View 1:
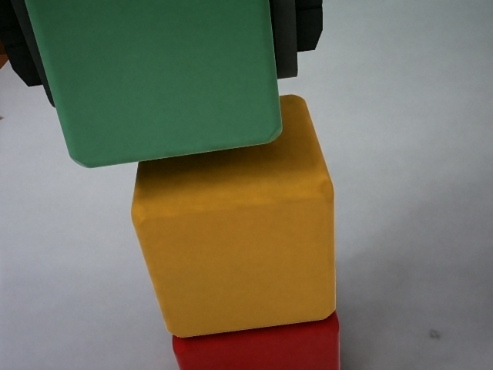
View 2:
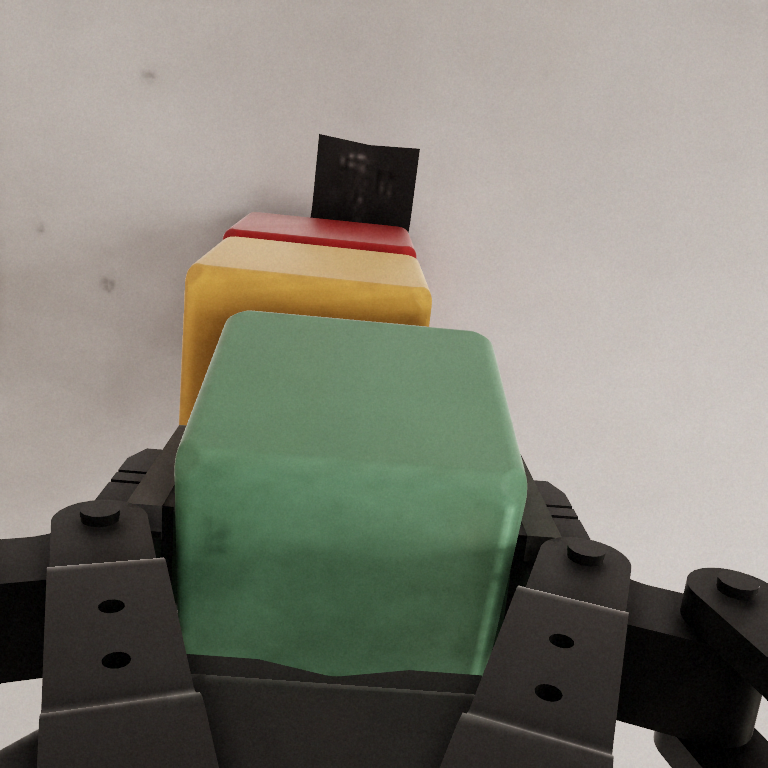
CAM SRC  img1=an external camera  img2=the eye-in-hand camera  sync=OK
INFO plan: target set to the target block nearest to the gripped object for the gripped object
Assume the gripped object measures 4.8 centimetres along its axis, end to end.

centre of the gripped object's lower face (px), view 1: (183, 124)
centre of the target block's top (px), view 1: (226, 143)
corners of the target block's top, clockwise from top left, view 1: (144, 110), (302, 89), (334, 186), (128, 213)
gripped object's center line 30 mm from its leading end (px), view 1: (161, 5)
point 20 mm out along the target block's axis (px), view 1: (215, 73)
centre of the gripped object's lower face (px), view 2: (350, 428)
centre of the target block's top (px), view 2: (299, 397)
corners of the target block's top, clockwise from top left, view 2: (185, 266), (433, 292), (404, 516), (174, 495)
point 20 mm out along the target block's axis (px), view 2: (291, 432)
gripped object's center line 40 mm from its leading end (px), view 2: (342, 568)
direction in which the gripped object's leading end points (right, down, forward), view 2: [0.00, -0.49, 0.87]
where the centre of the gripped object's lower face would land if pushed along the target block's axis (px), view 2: (351, 419)
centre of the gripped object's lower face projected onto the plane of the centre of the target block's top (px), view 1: (187, 141)
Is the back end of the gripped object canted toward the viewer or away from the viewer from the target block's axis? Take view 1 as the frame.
away
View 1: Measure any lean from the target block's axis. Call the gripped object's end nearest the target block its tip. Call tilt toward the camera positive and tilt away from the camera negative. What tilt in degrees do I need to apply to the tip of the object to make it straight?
-12.3°
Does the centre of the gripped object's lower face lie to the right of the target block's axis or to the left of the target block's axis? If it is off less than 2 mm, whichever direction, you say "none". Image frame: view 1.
left
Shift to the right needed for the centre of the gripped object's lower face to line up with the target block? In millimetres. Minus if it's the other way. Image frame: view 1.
+10
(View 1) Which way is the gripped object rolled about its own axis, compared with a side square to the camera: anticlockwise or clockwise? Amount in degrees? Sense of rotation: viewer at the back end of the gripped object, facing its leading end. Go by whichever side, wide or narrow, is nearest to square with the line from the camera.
clockwise, 6.1°
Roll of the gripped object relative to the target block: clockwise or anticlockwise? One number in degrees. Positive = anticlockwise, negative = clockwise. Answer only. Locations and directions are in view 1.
+0.7
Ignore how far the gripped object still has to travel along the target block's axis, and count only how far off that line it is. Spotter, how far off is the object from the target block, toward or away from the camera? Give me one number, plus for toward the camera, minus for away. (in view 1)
-5 mm
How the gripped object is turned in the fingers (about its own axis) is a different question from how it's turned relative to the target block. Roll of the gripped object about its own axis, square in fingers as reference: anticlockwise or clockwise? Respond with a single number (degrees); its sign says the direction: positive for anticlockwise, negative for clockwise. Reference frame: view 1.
-0.6
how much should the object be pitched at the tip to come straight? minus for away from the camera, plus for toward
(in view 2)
-12.3°
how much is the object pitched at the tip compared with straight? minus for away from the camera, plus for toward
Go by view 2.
+12.3°
